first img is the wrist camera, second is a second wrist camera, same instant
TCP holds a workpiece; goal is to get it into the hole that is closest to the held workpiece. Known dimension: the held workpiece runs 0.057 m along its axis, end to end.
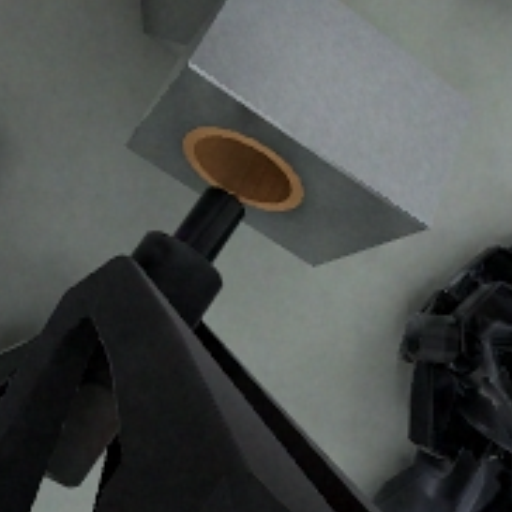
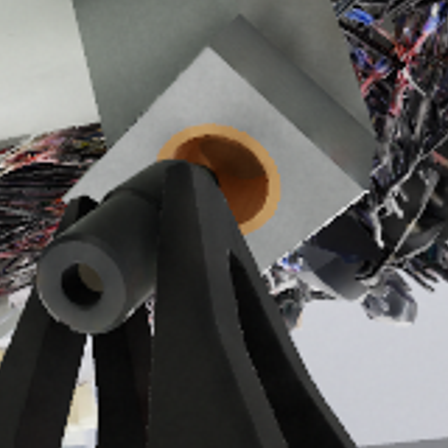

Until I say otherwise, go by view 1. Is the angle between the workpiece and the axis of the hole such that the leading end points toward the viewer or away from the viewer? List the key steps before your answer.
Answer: If it were straight, the workpiece would be seen about 66° from end-on
It's seen about 72° from end-on
Its rear end leans 72 - 66 = 6° away from the viewer, so its leading end points toward the viewer
Answer: Toward
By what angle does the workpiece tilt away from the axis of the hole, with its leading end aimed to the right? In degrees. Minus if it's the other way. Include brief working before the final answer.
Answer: Leading end at (227, 199)
50 mm back along its center line: (66, 428)
If it were straight, that would be at (97, 447)
The difference has a component of 36.9 px to the left
At about 6.03 px/mm, that's 36.9 / 6.03 = 6.1 mm
Its rear end leans asin(6.1 / 50) = 7° that way, so its leading end points to the right
Answer: 7
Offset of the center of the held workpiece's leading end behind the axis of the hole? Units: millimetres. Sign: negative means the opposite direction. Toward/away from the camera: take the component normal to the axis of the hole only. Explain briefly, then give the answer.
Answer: View 1: leading end at (227, 199), hole at (242, 171)
View 2: leading end at (198, 185), hole at (215, 182)
Let g be the gap along the axis, d the offset away from view 1's camera, and s the offset to the right in view 1
s ≈ -0.1 mm
In view 1 it looks 6.2 mm out along the axis: 0.89 g + 0.45 d = 6.2
In view 2 it looks -2.6 mm across the axis (right is positive): -1.0 d - 0.02 s = -2.6
Solving: g = 5.7 mm, d = 2.6 mm
Answer: 2.6
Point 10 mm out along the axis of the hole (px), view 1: (220, 213)
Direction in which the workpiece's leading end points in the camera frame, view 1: [0.53, -0.78, 0.35]
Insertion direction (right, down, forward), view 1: [0.40, -0.81, 0.43]
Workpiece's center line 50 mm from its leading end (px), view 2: (100, 268)
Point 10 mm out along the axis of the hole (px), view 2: (203, 201)
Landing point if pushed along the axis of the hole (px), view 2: (204, 174)
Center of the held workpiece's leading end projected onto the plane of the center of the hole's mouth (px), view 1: (239, 176)
